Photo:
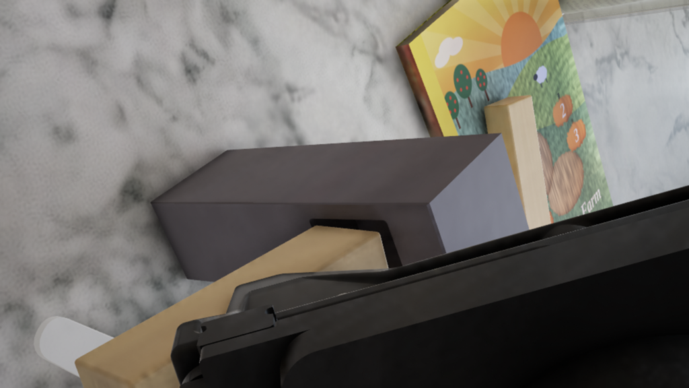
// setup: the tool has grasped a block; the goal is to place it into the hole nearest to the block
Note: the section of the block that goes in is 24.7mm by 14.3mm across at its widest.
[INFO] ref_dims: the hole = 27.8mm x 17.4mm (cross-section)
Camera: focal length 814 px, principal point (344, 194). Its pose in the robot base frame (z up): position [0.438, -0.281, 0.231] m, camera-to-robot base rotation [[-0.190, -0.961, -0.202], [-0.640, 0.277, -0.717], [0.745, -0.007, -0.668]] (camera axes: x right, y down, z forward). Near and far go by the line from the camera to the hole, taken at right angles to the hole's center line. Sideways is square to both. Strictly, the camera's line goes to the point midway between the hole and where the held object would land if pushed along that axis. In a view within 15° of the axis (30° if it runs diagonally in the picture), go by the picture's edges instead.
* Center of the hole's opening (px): (356, 247)
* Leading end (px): (353, 251)
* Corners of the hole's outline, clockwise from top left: (308, 218), (386, 220), (406, 277), (329, 270)
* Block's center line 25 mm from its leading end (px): (284, 293)
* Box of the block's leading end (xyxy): [315, 224, 393, 281]
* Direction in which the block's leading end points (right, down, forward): [0.68, -0.37, 0.63]
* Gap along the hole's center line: 3 mm
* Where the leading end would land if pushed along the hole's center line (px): (360, 245)
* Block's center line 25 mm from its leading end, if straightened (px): (295, 306)

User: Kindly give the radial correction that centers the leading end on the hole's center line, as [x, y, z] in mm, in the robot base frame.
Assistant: [-0.6, -0.2, -1.9]

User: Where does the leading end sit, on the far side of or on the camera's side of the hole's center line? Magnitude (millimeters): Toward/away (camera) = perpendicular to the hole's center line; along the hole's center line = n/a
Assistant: 2 mm to the camera's side

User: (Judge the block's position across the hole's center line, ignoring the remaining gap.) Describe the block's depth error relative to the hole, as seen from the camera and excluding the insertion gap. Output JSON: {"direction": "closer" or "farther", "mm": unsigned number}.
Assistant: {"direction": "closer", "mm": 2}

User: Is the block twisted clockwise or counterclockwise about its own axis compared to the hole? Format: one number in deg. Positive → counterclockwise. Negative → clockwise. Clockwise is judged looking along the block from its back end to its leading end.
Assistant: -1

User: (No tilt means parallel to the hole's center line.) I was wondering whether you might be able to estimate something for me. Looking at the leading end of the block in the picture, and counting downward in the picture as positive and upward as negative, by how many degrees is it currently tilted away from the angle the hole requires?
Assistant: +9°

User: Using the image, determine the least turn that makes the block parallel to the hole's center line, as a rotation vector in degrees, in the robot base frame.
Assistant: [5, 1, 8]
